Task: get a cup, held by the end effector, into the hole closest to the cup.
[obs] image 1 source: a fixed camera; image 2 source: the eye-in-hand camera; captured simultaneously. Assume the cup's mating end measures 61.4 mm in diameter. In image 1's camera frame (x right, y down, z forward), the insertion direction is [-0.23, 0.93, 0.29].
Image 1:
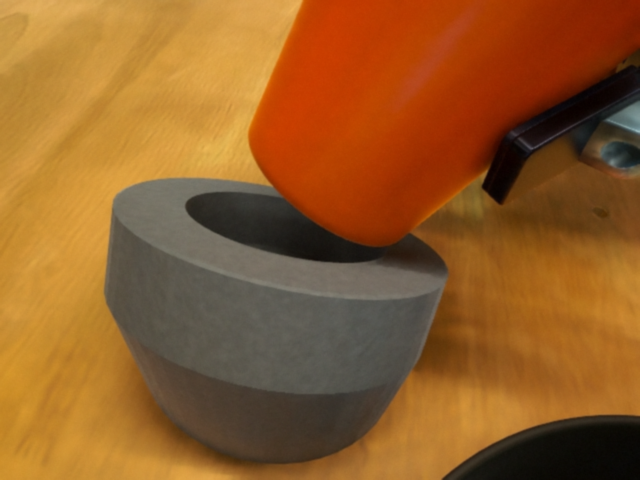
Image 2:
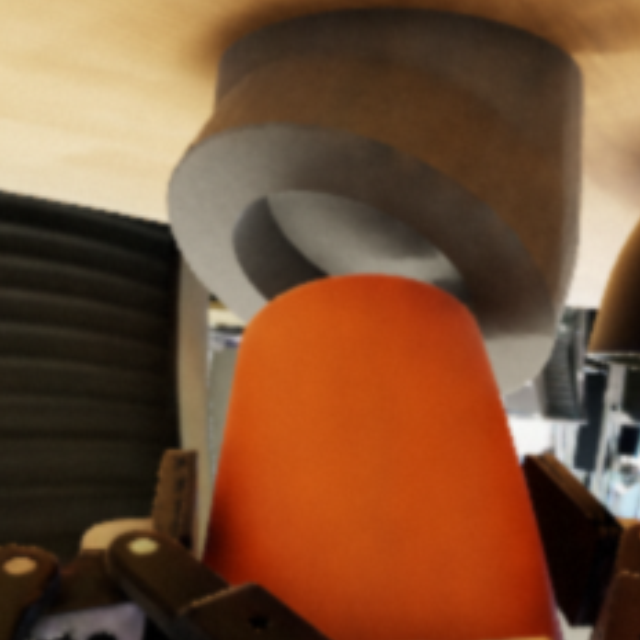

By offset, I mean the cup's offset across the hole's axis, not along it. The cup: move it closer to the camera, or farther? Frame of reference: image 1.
Farther
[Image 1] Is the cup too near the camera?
Yes
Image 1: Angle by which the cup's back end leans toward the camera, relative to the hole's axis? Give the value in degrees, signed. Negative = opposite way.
14
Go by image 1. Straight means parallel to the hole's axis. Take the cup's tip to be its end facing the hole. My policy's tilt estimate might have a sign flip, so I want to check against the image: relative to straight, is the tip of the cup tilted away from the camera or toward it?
The tip is tilted away from the camera.
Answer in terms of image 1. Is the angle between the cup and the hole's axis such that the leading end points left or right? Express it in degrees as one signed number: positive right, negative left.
-22
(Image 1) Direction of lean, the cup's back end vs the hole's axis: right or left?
Right
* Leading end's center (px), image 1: (323, 186)
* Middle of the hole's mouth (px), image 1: (289, 221)
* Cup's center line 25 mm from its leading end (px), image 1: (373, 121)
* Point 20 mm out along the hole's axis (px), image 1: (303, 161)
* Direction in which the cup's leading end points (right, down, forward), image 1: [-0.56, 0.69, 0.45]
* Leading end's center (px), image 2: (359, 337)
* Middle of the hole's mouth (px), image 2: (350, 286)
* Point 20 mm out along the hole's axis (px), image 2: (318, 349)
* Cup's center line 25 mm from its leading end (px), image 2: (365, 433)
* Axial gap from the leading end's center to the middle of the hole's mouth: 14.4 mm
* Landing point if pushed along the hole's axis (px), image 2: (380, 292)
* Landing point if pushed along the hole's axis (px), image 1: (312, 229)
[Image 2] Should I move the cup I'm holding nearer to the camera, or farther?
I should move it farther.
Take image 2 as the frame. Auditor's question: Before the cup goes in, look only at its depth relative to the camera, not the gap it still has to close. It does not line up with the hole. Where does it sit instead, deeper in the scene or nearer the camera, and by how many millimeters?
Nearer the camera, 3.8 mm
